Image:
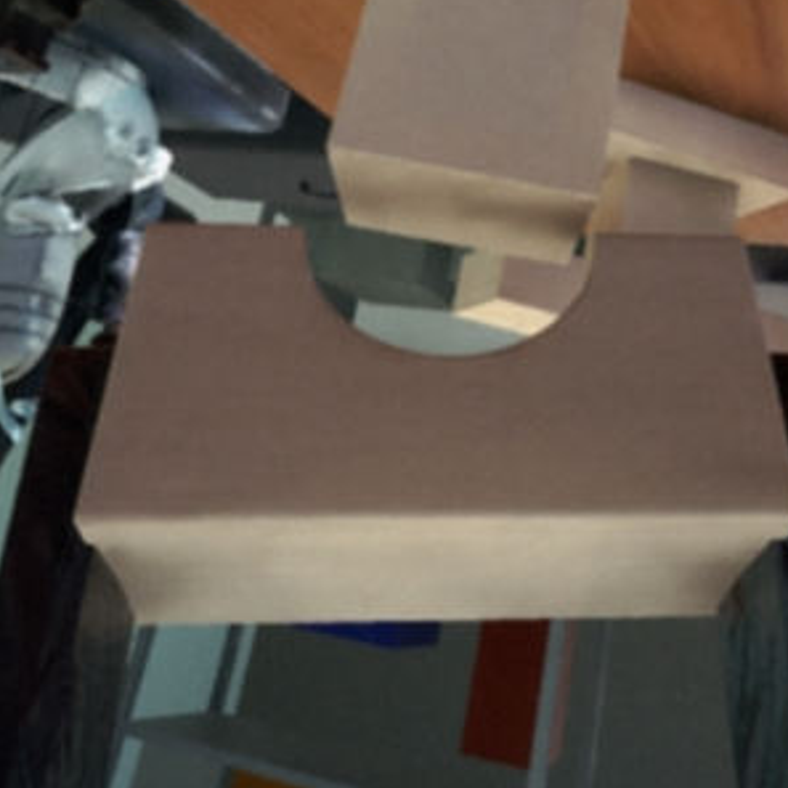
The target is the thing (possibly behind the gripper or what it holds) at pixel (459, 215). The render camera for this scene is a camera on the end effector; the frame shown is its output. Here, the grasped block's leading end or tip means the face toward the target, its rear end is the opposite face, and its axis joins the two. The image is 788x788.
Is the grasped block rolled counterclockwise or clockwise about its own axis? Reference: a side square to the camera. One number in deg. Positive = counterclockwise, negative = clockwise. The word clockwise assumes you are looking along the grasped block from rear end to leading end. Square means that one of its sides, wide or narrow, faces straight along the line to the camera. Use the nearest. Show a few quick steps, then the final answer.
Across its leading end, its midline runs from [164, 294] to [713, 303]
Square to the camera, that would run from [166, 300] to [716, 297]
So it's rolled about 2° clockwise
So: -2

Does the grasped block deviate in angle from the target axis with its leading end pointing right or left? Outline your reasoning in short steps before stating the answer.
Leading end at [446, 298]
20 mm back along its center line: [443, 481]
If it were straight, that would be at [406, 491]
The difference has a component of 33.4 px right
At about 9.94 px/mm, that's 33.4 / 9.94 = 3.4 mm
Its rear end leans asin(3.4 / 20) = 10° that way, so its leading end points left
So: Left

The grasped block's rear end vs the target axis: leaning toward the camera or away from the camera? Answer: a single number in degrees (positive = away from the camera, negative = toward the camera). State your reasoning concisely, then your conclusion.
If it were straight, the grasped block would be seen about 79° from end-on
It's seen about 61° from end-on
Its rear end leans 79 - 61 = 18° toward the camera, so its leading end points away from the camera
So: -18

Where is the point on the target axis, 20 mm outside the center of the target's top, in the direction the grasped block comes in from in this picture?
[421, 394]

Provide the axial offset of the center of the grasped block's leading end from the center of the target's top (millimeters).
9.6

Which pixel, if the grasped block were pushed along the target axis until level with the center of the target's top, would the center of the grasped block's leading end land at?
[463, 215]
